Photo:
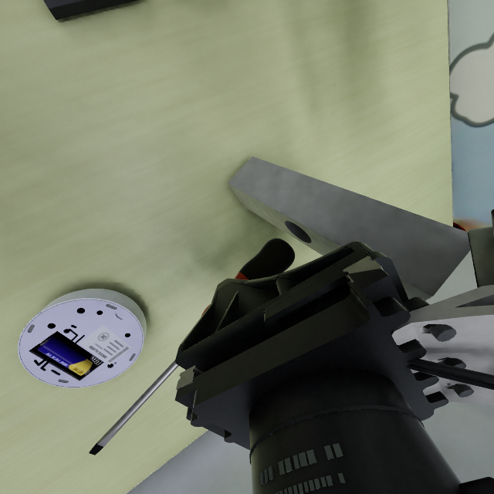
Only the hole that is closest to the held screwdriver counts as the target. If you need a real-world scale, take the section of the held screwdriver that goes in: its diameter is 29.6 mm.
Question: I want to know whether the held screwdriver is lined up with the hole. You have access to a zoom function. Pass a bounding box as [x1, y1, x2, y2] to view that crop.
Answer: [260, 210, 360, 310]
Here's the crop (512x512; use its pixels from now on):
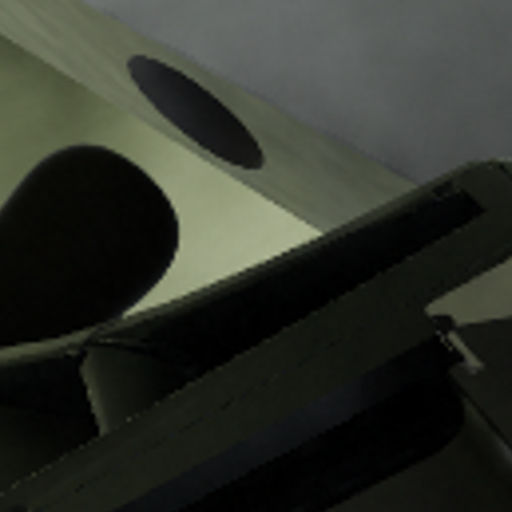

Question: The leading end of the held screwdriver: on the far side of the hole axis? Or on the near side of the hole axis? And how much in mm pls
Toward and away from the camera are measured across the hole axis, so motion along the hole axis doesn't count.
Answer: Can't tell exactly from this view: somewhere between 5 mm to the near side and 6 mm to the far side. I'd look again from closer, or from another side.

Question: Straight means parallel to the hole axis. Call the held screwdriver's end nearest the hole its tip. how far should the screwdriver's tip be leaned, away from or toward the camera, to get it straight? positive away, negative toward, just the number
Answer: -10°

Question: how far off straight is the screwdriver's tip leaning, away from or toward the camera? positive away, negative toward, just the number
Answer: +10°

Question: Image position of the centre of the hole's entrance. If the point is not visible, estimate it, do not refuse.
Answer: (193, 113)

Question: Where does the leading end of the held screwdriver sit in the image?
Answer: (135, 181)

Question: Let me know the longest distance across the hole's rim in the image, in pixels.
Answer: 171 px

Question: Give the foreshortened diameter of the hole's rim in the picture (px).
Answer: 48 px

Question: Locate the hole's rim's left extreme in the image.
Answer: (128, 59)

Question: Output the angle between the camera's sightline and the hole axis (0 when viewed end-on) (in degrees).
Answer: 74 degrees

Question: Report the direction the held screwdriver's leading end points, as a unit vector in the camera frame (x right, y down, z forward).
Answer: [0.69, -0.69, 0.23]

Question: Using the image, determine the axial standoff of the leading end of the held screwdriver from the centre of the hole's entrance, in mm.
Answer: 16 mm

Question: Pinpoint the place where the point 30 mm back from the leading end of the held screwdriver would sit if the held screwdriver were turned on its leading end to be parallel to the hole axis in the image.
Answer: (23, 307)

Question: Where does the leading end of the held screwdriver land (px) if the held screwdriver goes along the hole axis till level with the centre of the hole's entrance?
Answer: (194, 114)

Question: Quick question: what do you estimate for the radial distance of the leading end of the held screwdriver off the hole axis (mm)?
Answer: 0 mm
